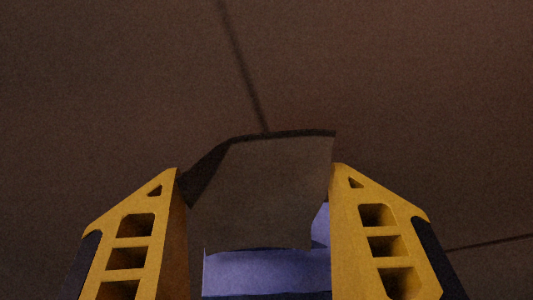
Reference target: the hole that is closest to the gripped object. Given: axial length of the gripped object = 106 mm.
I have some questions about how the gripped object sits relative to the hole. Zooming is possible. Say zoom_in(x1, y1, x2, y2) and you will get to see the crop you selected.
zoom_in(140, 40, 370, 270)
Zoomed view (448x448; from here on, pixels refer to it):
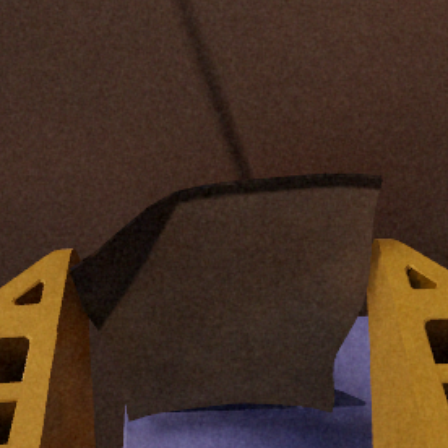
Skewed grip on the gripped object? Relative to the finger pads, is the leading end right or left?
left
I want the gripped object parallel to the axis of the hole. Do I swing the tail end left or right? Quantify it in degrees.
right, 1°
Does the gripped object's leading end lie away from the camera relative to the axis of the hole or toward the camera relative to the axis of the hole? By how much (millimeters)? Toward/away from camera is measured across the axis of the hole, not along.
toward, 6.9 mm
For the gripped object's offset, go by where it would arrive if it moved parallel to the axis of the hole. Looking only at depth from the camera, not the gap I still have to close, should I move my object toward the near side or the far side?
Toward the far side.
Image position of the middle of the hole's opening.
(266, 398)
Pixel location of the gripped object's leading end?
(230, 409)
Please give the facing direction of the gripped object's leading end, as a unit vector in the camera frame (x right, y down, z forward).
[-0.03, 0.57, 0.82]
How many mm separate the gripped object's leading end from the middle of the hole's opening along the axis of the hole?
5.5 mm
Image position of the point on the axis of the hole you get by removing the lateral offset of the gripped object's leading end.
(267, 391)
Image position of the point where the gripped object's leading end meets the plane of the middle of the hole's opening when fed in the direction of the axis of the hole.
(230, 416)
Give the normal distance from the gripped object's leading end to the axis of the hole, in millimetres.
12.0 mm
